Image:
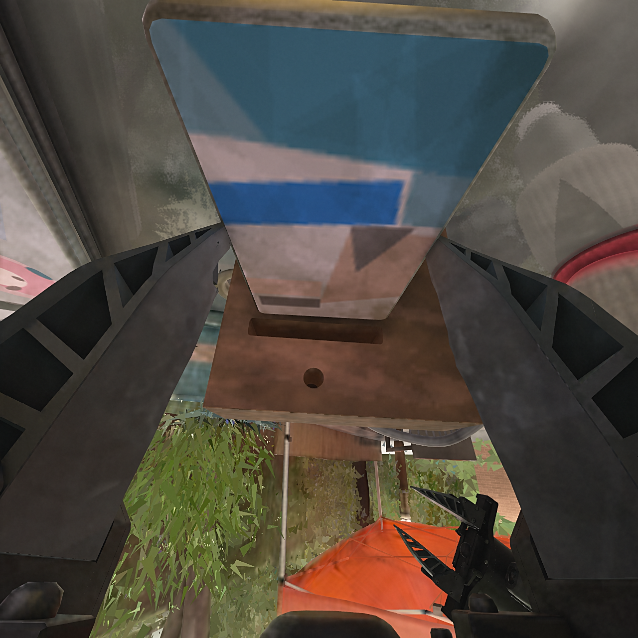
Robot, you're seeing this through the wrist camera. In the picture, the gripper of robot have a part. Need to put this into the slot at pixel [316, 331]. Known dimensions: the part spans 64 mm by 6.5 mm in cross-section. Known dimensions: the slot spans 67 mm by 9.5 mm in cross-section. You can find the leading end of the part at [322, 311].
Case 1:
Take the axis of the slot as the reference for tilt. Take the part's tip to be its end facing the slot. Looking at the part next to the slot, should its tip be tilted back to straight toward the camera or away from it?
Its tip should be tilted back toward the camera.

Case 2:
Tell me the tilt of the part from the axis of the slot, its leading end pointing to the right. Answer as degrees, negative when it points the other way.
1

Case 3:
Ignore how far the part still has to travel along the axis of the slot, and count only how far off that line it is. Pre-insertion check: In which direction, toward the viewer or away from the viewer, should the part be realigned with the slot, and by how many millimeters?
Toward the viewer, 9.3 mm

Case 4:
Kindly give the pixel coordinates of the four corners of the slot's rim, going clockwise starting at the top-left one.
[250, 317], [382, 327], [383, 344], [247, 335]

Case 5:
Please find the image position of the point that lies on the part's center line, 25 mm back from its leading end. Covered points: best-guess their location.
[324, 287]

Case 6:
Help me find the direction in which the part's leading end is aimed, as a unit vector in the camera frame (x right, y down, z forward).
[-0.03, 0.39, 0.92]

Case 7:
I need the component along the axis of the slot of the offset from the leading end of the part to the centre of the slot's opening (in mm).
3.6

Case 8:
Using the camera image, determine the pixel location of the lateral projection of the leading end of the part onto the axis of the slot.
[316, 328]

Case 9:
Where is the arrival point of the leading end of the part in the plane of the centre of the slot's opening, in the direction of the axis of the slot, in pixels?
[321, 315]
